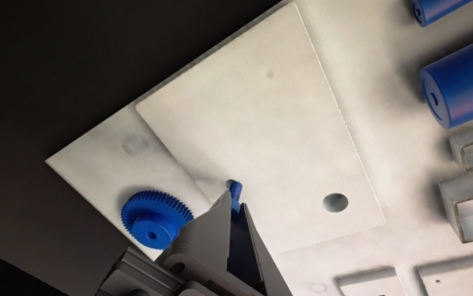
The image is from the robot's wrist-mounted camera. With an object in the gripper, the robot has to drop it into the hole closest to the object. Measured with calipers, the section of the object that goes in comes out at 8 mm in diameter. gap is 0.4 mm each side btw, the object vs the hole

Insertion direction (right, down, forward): [0.15, -0.57, 0.81]
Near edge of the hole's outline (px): (233, 179)
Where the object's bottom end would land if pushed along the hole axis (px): (236, 185)
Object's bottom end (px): (236, 186)
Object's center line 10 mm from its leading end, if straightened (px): (233, 194)
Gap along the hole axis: 0.2 mm
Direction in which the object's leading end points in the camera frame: [0.16, -0.59, 0.79]

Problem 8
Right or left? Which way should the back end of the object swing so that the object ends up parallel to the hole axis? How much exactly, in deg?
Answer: 0°

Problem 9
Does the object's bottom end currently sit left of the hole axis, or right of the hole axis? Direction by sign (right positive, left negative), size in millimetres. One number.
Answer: 3.6

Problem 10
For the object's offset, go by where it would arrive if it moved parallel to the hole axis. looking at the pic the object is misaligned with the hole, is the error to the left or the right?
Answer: to the right
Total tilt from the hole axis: 1°
